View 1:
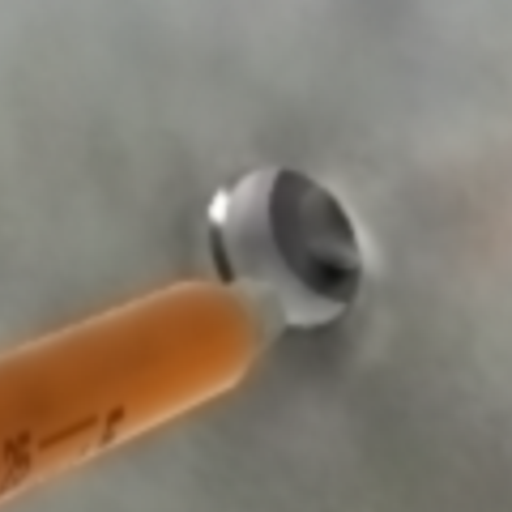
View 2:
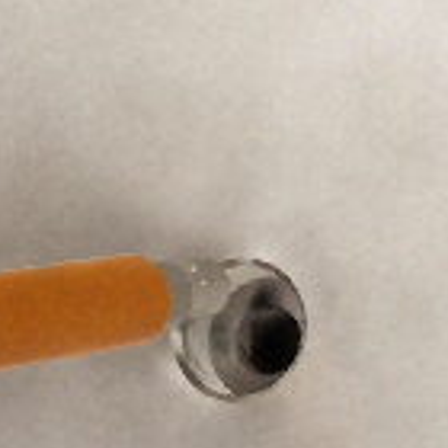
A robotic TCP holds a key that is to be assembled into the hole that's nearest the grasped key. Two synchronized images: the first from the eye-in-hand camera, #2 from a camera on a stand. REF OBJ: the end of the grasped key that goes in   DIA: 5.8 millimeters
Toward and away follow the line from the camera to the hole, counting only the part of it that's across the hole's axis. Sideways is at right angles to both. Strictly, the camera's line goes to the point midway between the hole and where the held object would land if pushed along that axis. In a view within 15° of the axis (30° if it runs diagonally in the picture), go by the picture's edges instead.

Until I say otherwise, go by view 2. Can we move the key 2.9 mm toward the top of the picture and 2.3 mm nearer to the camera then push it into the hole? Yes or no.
No. That move goes the wrong way. Swing the key's tail end 17.1° toward the top of the picture and 6.3° nearer to the camera, pivoting on its leading end. Shift the key 2.9 mm toward the bottom of the picture and 2.3 mm nearer to the camera. Then push it straight in.
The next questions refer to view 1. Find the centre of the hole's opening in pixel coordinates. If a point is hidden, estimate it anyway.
(283, 249)
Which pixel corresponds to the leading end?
(259, 310)
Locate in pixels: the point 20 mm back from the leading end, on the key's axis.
(154, 357)
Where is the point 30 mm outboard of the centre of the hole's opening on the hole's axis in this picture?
(17, 370)
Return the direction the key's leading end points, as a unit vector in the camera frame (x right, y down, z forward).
[0.49, -0.02, 0.87]
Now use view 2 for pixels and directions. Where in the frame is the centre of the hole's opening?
(238, 329)
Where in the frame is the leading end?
(212, 285)
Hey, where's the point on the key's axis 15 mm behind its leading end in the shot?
(107, 302)
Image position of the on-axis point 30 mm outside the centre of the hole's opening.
(84, 274)
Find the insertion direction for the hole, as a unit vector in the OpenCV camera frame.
[0.32, 0.17, 0.93]
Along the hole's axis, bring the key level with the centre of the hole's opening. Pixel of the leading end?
(228, 291)
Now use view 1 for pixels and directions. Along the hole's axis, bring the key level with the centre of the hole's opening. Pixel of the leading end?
(286, 297)
